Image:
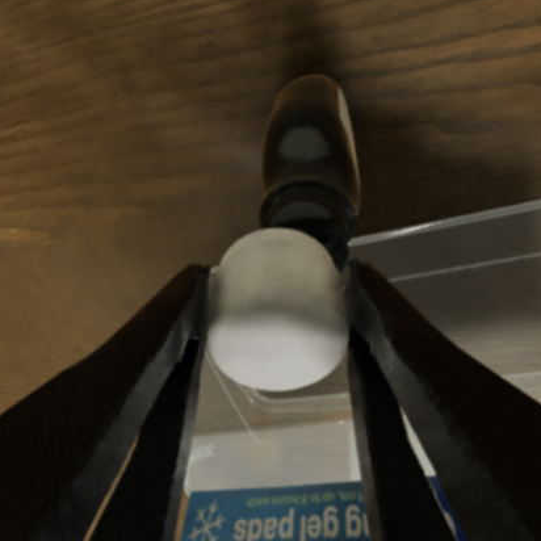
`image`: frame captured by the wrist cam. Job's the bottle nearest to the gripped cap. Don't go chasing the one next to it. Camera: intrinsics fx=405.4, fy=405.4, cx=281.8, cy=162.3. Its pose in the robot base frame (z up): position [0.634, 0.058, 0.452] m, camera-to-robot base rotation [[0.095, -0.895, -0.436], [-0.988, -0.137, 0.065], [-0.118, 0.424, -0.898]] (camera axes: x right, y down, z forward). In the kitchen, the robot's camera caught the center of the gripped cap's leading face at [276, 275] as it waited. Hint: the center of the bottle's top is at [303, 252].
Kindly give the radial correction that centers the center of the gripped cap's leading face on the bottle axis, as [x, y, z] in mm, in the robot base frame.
[0.6, -5.9, 0.0]

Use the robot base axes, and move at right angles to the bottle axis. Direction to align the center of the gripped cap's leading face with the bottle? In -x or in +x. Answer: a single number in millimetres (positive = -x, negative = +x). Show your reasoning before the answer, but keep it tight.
Move right ≈ 5.9 mm, along [-0.02, -1.00, 0.00]
Move away from the camera ≈ -0.7 mm, along [-1.00, 0.02, 0.00]
x: 5.9 × -0.02 + -0.7 × -1.0 = 0.6 mm
=> -0.6

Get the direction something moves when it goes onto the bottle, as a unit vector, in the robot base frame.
[0.00, 0.00, -1.00]

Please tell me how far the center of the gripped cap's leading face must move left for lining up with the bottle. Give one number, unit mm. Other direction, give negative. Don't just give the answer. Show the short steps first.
Leading end at [276, 275], bottle at [303, 252]
Gap along the axis ≈ 10.1 mm
Pushed straight on, it lands at [281, 250]
Its miss has a component of 21.8 px left
Scale that way ≈ 3.7 px/mm
Offset = 21.8 / 3.7 = 5.9 mm
=> -5.9

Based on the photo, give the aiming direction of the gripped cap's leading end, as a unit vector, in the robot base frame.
[-0.02, 0.14, -0.99]

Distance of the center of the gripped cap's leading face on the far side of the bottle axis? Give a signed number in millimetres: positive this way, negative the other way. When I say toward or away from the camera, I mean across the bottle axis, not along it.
+0.7

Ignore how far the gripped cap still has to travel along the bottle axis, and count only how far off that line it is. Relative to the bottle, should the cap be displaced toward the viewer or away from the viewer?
Toward the viewer

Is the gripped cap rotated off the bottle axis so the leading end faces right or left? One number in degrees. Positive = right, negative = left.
-8

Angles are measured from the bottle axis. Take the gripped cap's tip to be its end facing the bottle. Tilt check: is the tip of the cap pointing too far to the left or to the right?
left

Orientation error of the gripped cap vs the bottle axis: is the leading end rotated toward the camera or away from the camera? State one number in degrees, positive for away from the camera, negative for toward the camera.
+1
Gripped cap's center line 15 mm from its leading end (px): [277, 322]
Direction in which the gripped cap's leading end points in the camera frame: [-0.03, -0.42, 0.91]
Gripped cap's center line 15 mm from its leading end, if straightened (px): [267, 322]
